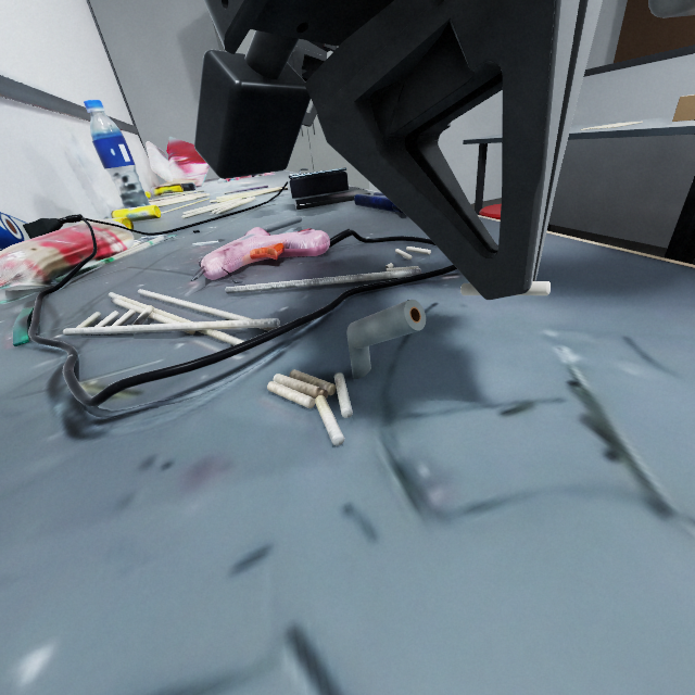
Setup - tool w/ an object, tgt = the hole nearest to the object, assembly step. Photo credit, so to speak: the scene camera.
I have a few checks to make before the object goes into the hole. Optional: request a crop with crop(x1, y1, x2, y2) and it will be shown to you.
crop(380, 210, 560, 390)
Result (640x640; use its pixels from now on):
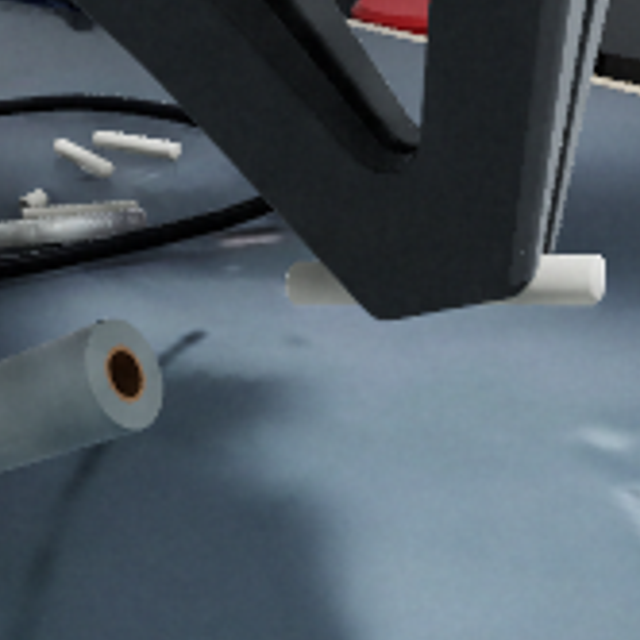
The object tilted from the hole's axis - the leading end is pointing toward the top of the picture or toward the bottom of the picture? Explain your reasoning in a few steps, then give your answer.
Leading end at (293, 283)
20 mm back along its center line: (502, 281)
If it were straight, that would be at (485, 211)
The difference has a component of 71.4 px toward the bottom of the picture
At about 10.9 px/mm, that's 71.4 / 10.9 = 6.6 mm
Its rear end leans asin(6.6 / 20) = 19° that way, so its leading end points toward the top of the picture
Final answer: Up
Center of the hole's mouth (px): (125, 373)
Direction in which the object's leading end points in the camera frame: [-0.75, -0.10, 0.66]
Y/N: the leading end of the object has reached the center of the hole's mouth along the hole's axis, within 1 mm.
No
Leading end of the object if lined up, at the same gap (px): (295, 314)
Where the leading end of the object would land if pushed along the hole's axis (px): (124, 346)
